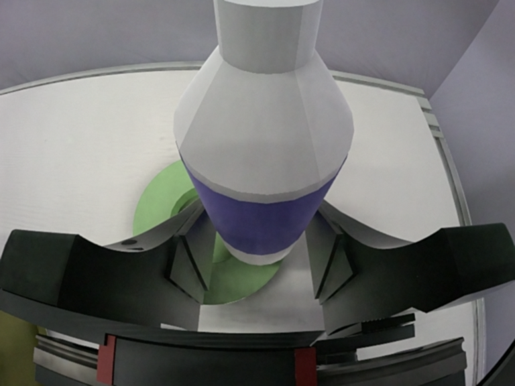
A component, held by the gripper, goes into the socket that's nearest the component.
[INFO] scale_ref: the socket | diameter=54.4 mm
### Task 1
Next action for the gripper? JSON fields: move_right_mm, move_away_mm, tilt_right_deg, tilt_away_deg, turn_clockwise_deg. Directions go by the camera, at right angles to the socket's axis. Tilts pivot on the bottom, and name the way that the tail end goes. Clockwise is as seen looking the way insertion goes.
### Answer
{"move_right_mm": -32.0, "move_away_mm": 5.6, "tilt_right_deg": 4, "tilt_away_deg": 0, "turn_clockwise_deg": 0}

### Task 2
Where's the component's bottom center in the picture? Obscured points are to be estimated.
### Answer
(259, 226)

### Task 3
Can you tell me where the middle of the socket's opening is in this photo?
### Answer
(209, 221)

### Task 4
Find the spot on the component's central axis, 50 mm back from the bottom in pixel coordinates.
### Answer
(260, 193)

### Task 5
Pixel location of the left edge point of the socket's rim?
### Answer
(169, 222)

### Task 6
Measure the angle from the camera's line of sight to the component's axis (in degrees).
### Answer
17°

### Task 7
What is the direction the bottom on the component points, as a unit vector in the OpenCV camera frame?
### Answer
[0.00, 0.41, 0.91]

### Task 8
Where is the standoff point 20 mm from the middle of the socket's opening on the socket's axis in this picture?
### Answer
(206, 211)

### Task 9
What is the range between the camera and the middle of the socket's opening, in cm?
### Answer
17.2 cm

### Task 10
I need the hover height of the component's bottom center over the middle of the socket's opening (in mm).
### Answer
6.1 mm

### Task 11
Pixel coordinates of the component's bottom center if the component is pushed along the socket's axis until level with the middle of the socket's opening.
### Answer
(258, 228)

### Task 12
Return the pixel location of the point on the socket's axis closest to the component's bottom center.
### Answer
(208, 218)
